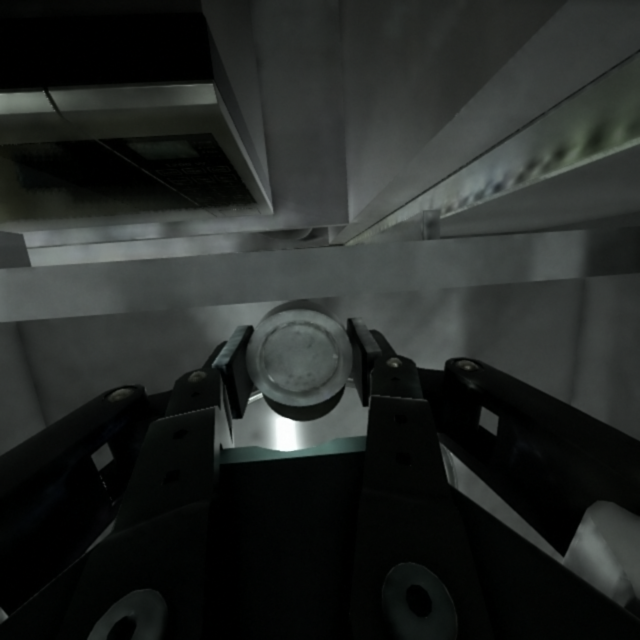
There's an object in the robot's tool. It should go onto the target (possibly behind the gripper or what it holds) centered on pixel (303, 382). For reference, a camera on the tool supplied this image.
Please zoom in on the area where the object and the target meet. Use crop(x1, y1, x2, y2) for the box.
crop(150, 180, 410, 440)
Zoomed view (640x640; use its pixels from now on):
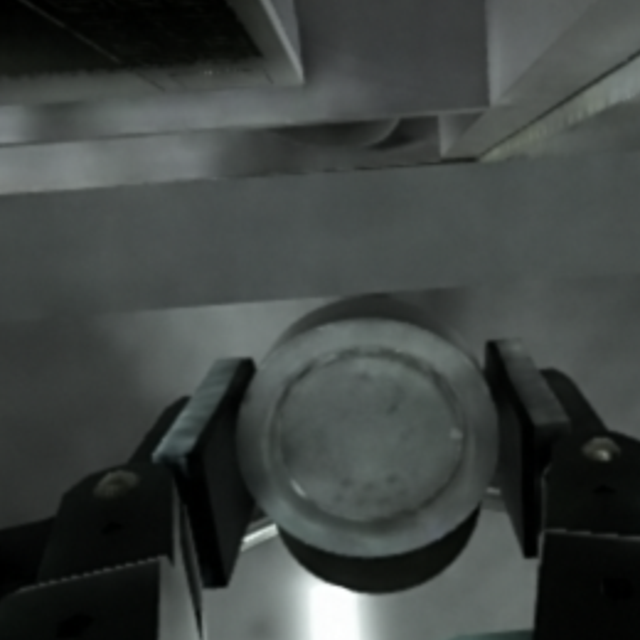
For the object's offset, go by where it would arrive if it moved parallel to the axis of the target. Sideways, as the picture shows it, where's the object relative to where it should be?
Too far left
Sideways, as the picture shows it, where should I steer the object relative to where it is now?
Further right
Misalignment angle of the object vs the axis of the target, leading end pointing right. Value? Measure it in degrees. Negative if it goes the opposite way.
0.9
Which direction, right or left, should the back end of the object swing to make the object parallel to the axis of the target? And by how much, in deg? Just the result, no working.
0.9 deg right
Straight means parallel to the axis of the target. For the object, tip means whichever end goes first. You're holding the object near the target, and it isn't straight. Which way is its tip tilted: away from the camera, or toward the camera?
toward
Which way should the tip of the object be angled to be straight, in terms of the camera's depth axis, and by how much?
Away from the camera, 8.2°
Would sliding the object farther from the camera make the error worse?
No
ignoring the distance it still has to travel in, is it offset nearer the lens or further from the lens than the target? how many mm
nearer the lens, 20.4 mm
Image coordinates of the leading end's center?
[371, 411]
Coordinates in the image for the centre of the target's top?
[377, 498]
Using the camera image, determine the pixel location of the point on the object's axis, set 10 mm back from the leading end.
[370, 437]
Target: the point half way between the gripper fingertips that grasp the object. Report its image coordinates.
[372, 392]
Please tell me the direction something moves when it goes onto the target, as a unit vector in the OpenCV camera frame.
[-0.07, -0.18, 0.98]
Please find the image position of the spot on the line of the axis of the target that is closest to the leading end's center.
[377, 521]
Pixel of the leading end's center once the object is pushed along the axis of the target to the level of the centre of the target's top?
[371, 396]
